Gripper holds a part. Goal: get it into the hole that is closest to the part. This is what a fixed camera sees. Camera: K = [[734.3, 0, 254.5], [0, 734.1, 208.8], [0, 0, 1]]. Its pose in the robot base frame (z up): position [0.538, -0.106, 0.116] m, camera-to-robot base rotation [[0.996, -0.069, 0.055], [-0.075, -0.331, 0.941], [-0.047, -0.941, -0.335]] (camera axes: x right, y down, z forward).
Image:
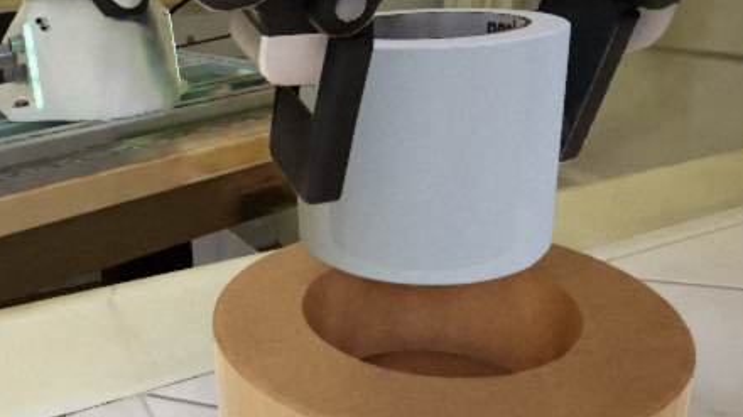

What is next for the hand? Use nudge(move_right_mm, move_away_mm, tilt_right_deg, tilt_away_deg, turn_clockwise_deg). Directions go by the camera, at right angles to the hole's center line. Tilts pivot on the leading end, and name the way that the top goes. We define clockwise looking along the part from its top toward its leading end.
nudge(4.0, -17.3, 1, 2, 0)

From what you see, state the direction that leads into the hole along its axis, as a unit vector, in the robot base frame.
[0.00, 0.00, -1.00]

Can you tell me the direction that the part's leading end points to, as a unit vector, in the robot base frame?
[0.02, 0.02, -1.00]

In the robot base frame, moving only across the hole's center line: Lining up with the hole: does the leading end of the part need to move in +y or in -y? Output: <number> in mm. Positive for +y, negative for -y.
-17.7

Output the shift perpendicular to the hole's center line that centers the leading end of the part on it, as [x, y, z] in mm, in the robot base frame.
[-1.4, -17.7, 0.0]
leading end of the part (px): [421, 231]
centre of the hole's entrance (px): [436, 303]
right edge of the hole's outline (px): [582, 312]
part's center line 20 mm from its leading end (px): [422, 149]
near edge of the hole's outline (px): [436, 377]
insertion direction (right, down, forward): [0.05, 0.94, 0.33]
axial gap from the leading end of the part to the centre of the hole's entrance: 9.9 mm
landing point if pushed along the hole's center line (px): [419, 270]
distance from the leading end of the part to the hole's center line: 17.7 mm
